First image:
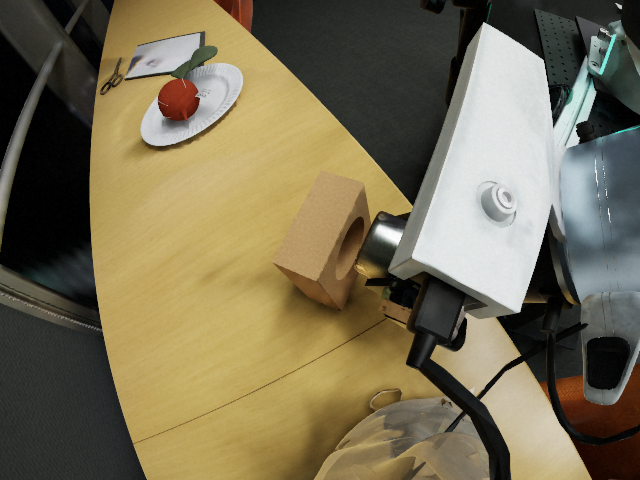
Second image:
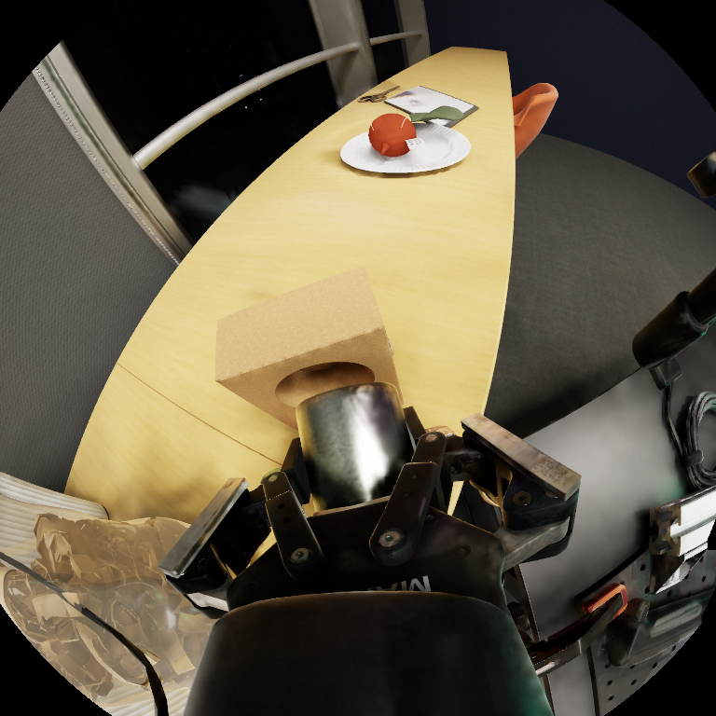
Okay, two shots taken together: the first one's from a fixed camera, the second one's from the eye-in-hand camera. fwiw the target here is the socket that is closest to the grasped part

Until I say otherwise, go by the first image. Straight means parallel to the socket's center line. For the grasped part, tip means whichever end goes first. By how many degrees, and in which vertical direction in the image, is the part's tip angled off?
5° up
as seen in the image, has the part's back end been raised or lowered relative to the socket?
it's been lowered.
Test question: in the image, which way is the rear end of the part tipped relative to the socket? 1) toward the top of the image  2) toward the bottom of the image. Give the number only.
2
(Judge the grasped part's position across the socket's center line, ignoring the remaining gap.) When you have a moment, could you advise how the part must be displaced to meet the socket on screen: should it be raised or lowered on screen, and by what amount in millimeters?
Lowered, 12 mm
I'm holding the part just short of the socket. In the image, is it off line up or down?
up
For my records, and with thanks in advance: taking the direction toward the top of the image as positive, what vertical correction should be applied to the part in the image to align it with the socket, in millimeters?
-12 mm
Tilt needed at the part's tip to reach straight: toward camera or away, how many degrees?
Away, 10°
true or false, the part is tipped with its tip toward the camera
true
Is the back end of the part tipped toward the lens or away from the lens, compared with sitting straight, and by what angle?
Away from the lens, 10°
